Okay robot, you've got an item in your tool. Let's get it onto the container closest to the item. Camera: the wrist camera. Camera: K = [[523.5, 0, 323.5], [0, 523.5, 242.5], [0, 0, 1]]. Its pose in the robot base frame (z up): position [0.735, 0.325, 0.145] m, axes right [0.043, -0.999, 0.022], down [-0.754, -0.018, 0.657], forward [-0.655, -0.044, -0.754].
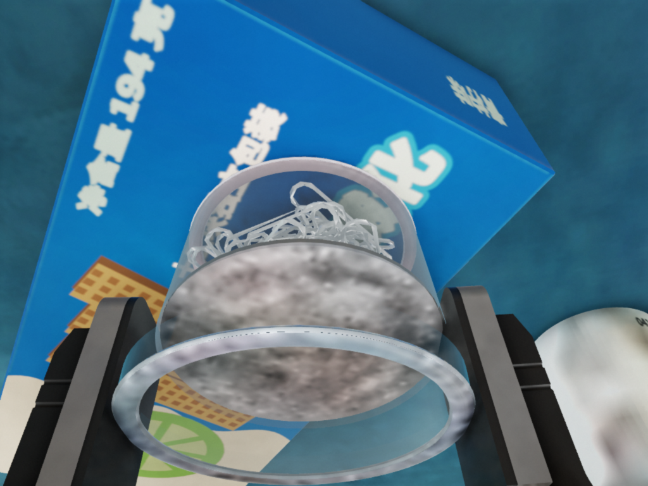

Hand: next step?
Tilt the item's tail end 7° toward the viewer, pivoting on its leading end. Move the item 1.0 mm to the right and 4.0 mm away from the viewer. Then guide it straight on.
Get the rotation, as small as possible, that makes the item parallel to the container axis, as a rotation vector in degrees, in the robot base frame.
[0, 7, 0]
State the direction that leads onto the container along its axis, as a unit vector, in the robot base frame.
[0.00, 0.00, -1.00]
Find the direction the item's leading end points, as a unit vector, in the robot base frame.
[0.12, 0.00, -0.99]
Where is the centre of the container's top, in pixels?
(302, 347)
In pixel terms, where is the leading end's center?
(296, 394)
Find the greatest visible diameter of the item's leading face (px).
343 px
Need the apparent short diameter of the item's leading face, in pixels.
161 px
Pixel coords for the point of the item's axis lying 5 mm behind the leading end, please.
(296, 421)
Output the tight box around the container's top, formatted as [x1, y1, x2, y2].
[156, 238, 446, 423]
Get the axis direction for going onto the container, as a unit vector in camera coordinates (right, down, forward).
[-0.02, -0.66, 0.75]
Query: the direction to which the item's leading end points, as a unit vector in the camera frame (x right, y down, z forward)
[-0.02, -0.74, 0.67]
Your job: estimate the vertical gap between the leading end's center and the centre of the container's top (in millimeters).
13.5 mm
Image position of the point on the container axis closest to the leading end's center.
(302, 406)
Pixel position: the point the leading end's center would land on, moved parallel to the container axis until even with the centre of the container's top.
(297, 335)
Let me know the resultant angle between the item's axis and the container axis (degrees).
7°
